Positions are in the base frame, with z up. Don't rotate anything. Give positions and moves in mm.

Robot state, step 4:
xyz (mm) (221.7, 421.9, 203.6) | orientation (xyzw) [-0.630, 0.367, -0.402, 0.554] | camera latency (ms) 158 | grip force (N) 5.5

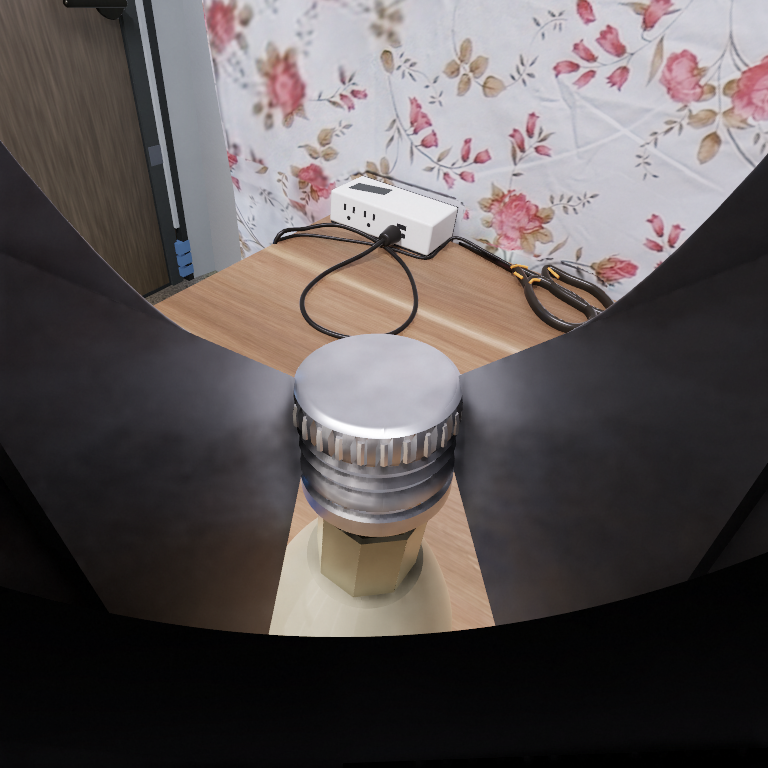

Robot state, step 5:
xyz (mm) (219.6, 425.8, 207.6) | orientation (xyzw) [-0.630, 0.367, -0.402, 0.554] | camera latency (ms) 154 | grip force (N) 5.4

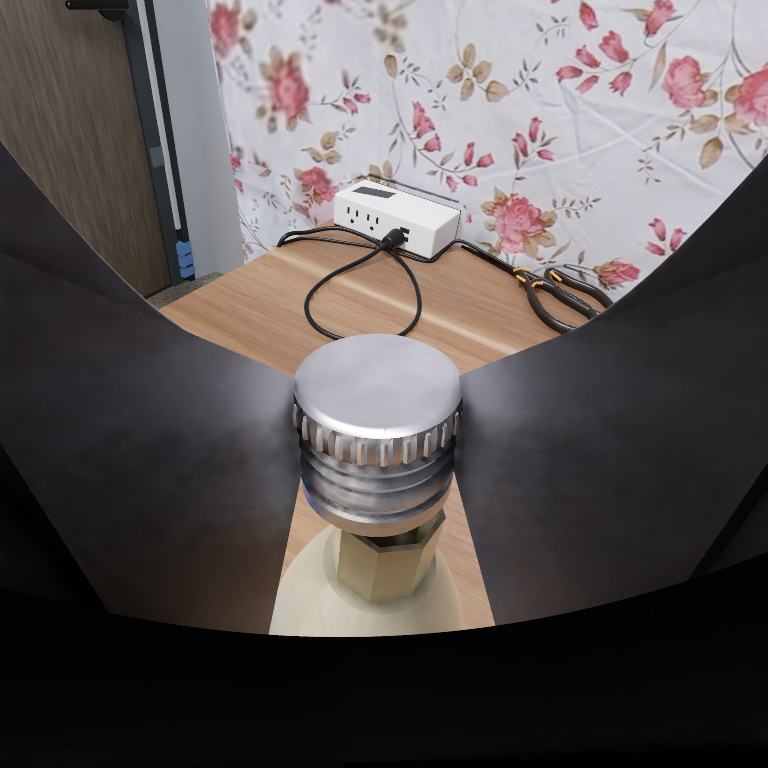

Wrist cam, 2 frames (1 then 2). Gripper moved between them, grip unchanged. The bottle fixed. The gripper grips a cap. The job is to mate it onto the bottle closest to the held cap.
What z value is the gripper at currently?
207.6
